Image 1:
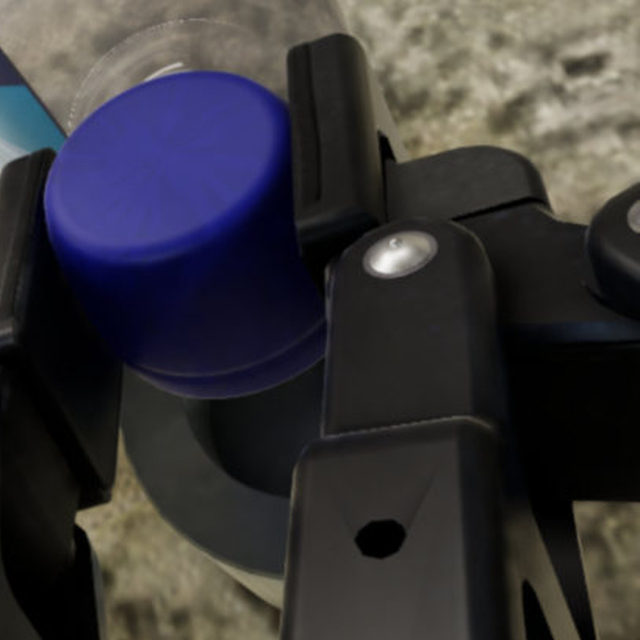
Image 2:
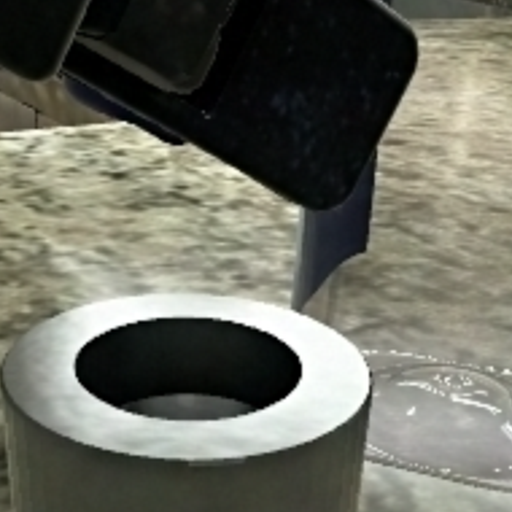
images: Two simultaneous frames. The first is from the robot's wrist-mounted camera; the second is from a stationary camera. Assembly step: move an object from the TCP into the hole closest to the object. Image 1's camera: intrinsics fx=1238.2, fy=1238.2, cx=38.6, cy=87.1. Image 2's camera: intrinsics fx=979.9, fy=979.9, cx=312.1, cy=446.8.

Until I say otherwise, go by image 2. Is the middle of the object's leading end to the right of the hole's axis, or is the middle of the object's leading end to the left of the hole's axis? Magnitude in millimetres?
left, 1 mm
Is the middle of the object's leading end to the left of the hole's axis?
yes
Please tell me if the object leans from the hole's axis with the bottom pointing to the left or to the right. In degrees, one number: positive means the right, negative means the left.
-14
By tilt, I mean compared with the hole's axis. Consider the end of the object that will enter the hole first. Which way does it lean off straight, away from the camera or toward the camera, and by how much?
Toward the camera, 7°
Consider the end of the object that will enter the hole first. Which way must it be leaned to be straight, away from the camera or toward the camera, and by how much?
Away from the camera, 7°
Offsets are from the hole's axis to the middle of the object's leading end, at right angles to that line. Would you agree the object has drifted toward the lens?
Yes
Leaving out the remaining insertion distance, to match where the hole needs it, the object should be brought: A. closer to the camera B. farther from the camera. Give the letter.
B
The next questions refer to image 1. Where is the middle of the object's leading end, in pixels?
[238, 289]
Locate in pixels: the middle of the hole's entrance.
[298, 373]
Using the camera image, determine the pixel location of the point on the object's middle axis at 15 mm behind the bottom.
[193, 200]
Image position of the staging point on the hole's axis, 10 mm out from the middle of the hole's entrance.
[280, 347]
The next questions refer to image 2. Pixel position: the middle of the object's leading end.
[183, 130]
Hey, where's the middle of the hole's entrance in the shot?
[190, 363]
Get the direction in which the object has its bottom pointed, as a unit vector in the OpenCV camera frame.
[-0.30, 0.88, 0.36]
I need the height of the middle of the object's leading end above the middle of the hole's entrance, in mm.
32 mm
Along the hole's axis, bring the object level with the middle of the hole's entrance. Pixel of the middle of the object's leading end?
[181, 367]
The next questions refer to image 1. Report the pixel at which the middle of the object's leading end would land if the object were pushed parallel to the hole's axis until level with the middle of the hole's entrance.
[304, 385]
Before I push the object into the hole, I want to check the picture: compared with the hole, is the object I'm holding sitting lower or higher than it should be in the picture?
lower
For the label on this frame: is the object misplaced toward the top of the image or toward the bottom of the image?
Bottom
